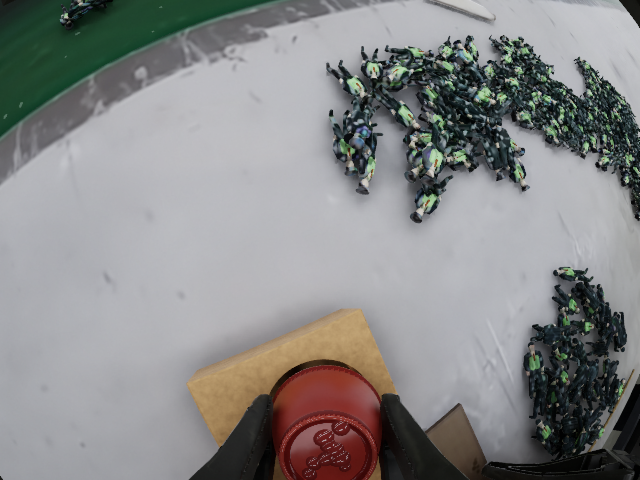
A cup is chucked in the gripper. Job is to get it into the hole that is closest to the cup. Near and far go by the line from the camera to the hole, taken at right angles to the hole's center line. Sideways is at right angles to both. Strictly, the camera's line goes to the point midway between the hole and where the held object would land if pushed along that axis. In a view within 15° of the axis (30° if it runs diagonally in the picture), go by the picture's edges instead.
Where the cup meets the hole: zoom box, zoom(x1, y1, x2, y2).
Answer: zoom(240, 280, 430, 470)
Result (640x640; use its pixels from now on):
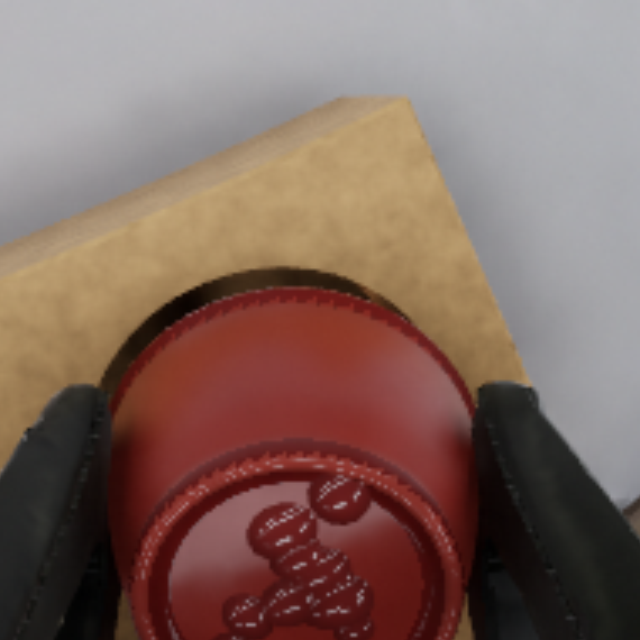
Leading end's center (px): [291, 467]
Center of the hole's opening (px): [275, 447]
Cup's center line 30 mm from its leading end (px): [296, 592]
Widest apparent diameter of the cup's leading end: 382 px
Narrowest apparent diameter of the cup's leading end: 341 px
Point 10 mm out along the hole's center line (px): [298, 477]
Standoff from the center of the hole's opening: 0.0064 m
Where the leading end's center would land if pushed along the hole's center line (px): [277, 448]
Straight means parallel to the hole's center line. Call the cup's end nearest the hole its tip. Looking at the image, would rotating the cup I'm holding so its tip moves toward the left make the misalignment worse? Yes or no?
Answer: No
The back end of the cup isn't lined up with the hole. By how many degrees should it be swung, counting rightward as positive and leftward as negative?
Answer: +11°
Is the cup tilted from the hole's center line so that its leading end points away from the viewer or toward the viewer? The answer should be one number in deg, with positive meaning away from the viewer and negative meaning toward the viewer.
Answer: +7
